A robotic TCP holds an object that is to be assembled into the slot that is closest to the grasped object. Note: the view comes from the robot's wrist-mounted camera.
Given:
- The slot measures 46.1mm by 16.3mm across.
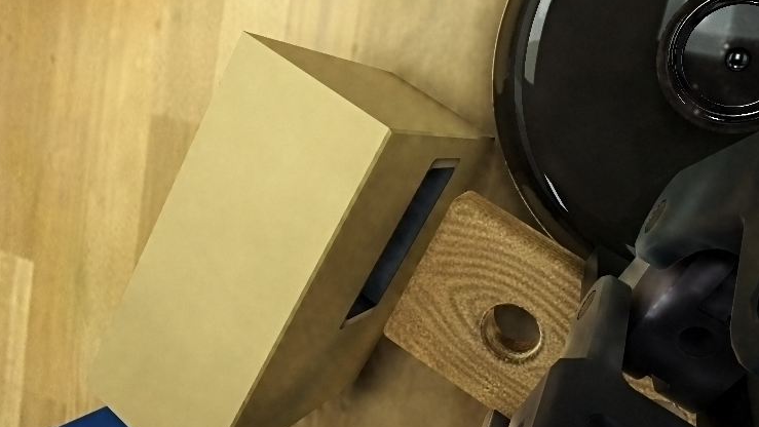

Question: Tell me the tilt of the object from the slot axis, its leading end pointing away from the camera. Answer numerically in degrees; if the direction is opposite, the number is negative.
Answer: -5
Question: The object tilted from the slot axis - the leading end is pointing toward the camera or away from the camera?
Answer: Toward
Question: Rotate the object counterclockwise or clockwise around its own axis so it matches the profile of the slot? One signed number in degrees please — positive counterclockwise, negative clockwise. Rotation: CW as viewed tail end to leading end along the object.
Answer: -6
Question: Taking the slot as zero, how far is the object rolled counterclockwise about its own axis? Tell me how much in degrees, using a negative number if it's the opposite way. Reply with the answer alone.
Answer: 6
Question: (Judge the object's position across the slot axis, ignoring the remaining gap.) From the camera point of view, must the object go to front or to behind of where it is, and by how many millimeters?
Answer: To behind, 11.2 mm
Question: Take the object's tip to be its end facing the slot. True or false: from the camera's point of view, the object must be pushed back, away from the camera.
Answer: True
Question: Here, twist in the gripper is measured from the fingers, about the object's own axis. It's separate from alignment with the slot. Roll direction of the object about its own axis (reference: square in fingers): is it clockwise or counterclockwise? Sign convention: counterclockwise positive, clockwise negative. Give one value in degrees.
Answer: 5
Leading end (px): (423, 261)
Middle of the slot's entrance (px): (400, 243)
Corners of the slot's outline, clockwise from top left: (430, 168), (455, 167), (375, 306), (344, 321)
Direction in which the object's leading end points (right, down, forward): [-0.84, -0.52, 0.17]
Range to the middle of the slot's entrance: 15.7 cm
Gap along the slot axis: 10.8 mm
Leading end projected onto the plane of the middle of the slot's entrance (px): (388, 235)
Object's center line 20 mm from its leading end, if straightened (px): (492, 311)
